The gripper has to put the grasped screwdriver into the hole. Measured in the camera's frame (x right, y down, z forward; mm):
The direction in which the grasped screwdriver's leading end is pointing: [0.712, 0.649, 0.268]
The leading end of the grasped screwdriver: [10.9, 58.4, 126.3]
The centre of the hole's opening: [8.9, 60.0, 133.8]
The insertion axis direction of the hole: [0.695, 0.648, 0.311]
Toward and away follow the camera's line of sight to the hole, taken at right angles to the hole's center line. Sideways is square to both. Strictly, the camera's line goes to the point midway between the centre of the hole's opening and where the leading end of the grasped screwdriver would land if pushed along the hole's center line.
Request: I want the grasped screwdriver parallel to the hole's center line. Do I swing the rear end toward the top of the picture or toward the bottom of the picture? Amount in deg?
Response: 0°
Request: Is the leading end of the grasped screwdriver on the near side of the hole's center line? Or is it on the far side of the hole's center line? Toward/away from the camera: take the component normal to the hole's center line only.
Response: near side
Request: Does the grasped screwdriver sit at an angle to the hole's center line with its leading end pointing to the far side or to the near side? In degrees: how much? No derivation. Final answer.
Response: near side, 3°
